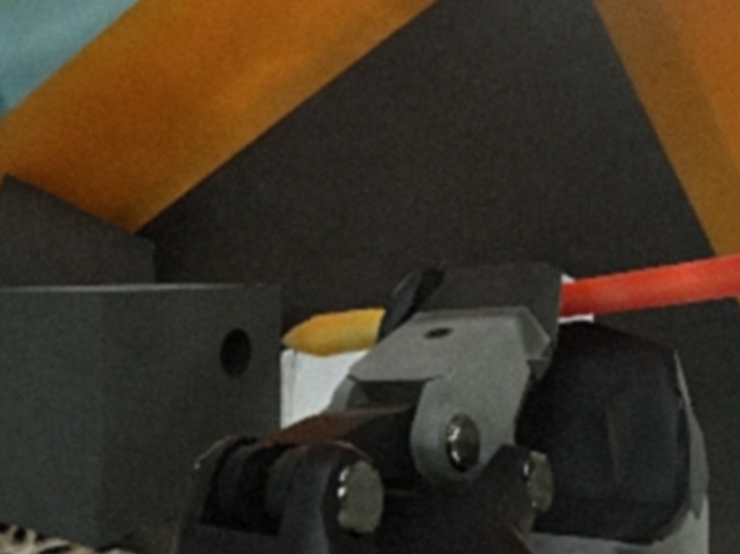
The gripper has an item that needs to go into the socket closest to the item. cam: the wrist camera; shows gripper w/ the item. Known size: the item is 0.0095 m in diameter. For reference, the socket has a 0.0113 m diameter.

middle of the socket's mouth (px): x=236, y=353
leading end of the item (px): x=281, y=341
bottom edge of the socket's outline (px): x=234, y=378
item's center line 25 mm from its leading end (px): x=370, y=328
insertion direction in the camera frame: [-0.82, 0.05, 0.57]
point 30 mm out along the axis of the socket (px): x=347, y=361
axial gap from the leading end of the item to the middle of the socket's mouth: 6 mm
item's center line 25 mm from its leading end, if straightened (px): x=373, y=347
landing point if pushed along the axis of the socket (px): x=261, y=340
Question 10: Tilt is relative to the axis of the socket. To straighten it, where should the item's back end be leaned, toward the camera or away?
It should be leaned away from the camera.
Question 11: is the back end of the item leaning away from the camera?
no
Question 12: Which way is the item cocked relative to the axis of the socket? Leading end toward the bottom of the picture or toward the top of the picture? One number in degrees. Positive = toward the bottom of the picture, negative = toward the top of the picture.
9
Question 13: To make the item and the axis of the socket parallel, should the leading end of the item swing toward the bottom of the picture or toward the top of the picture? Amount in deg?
up, 9 degrees
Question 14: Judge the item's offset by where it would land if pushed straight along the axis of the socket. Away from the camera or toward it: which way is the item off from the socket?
away
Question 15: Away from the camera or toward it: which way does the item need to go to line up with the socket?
toward
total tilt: 9 degrees
